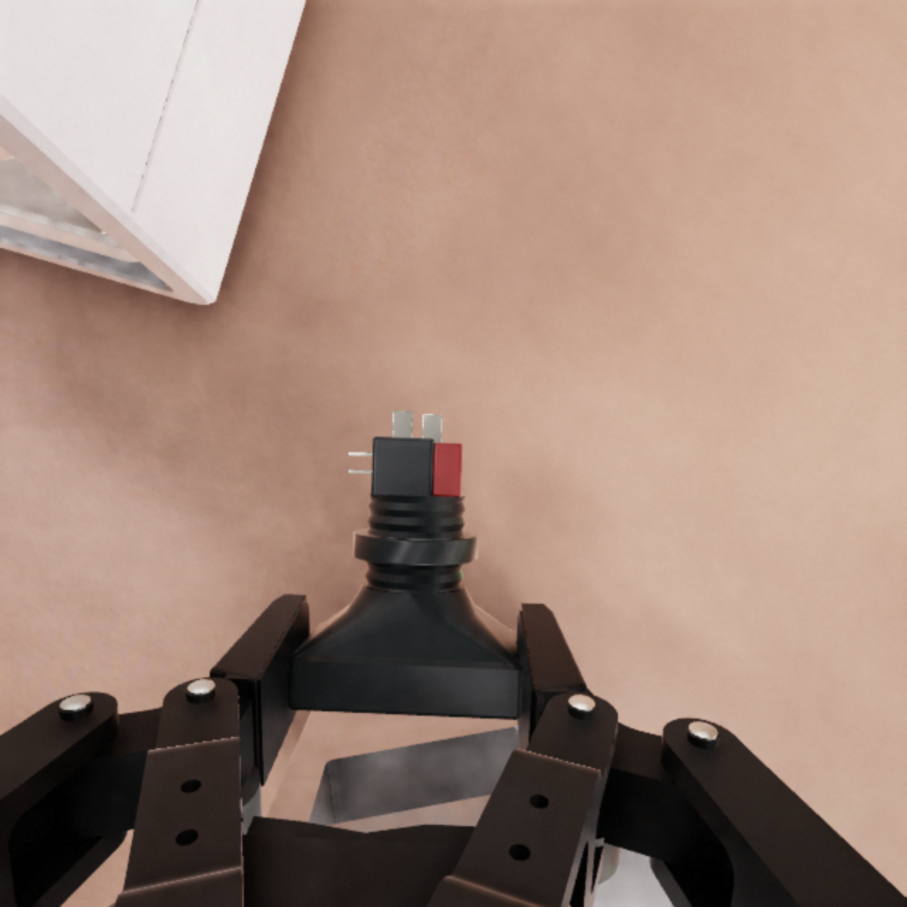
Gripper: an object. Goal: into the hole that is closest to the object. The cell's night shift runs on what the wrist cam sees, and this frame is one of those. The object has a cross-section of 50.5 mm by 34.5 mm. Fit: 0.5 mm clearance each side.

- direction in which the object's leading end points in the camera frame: [-0.03, 1.00, -0.01]

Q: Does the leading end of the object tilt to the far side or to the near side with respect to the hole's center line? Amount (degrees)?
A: far side, 3 degrees

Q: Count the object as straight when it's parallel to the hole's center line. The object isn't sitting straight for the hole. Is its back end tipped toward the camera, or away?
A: Toward
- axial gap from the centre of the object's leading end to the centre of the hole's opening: 19 mm
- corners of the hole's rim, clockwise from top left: (326, 760), (524, 724), (553, 782), (306, 829)

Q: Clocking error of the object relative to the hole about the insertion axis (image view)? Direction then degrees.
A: CW 6 deg

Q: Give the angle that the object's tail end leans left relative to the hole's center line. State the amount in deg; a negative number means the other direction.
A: -10

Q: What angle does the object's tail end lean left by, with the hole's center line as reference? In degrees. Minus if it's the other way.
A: -10
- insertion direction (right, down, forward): [0.15, 0.99, -0.04]
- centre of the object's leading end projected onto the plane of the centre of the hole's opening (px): (422, 771)
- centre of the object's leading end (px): (410, 689)

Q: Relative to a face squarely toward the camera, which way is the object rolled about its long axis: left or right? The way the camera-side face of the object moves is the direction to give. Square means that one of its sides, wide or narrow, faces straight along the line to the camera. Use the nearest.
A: left
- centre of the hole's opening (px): (428, 770)
